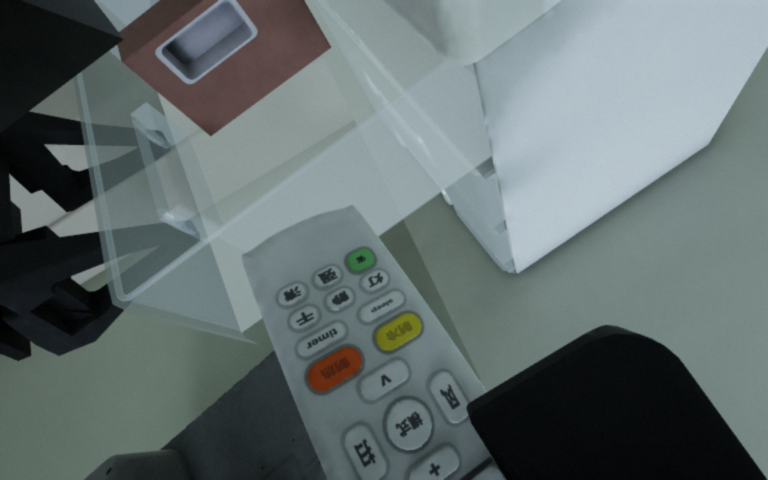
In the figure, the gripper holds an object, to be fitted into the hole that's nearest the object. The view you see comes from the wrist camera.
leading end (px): (298,233)
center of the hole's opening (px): (208,42)
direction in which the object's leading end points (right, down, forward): [-0.50, -0.82, 0.27]
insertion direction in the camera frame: [-0.46, -0.74, 0.50]
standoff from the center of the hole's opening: 134 mm
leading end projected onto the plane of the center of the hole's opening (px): (202,32)
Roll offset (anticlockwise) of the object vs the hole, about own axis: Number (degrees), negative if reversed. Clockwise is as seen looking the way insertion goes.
-24
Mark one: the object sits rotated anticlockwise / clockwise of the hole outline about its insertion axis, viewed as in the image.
clockwise
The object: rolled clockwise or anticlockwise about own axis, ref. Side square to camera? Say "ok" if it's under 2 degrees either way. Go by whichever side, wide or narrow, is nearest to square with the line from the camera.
clockwise
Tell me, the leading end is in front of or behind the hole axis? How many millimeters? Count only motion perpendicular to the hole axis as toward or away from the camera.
5 mm in front
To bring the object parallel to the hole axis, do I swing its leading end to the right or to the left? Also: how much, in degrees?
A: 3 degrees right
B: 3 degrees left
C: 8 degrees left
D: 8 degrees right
A
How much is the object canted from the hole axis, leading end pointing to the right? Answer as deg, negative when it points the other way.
-3
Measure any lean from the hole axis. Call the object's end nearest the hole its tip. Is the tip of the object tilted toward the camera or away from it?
toward
